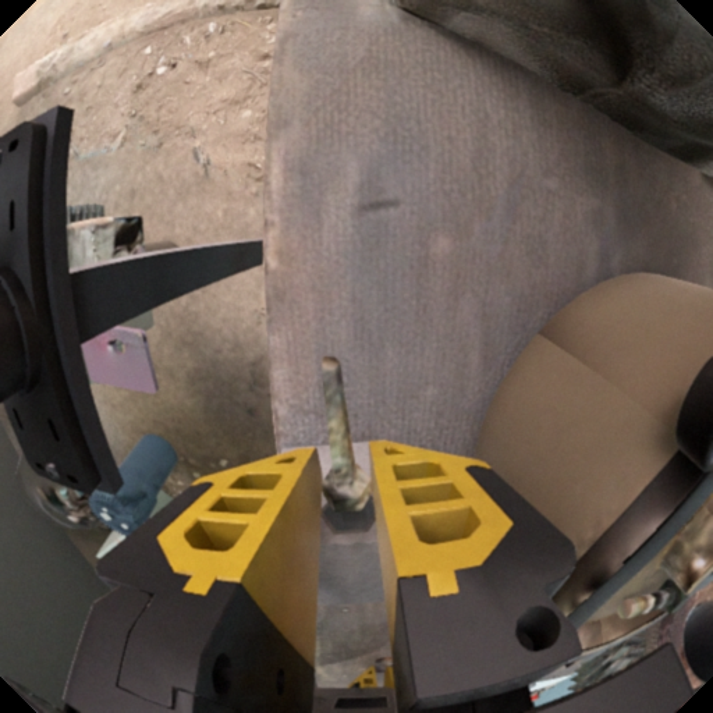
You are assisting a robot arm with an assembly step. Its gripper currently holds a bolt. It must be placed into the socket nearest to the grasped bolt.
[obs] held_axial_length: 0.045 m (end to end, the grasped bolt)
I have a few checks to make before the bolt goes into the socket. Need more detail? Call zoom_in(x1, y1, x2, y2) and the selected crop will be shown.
zoom_in(210, 300, 520, 610)
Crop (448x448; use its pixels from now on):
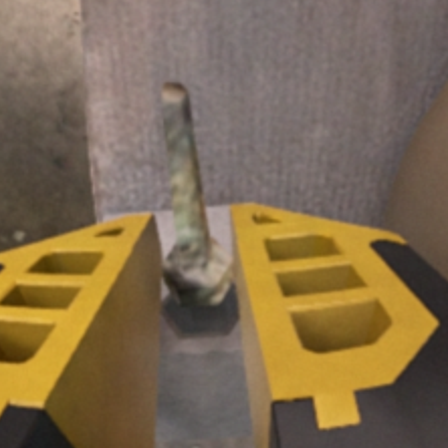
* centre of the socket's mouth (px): (203, 305)
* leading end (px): (199, 280)
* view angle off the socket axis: 42°
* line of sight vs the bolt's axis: 39°
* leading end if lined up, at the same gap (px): (195, 258)
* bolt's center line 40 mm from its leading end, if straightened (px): (171, 109)
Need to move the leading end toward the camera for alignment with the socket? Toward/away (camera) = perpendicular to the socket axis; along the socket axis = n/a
no
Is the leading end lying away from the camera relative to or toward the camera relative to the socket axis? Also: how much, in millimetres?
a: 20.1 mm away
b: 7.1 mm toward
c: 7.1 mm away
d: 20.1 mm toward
b
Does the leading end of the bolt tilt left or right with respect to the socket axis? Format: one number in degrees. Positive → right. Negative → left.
1
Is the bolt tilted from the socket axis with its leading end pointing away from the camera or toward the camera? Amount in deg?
away, 6°
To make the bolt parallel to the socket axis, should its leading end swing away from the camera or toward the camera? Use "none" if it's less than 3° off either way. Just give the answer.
toward
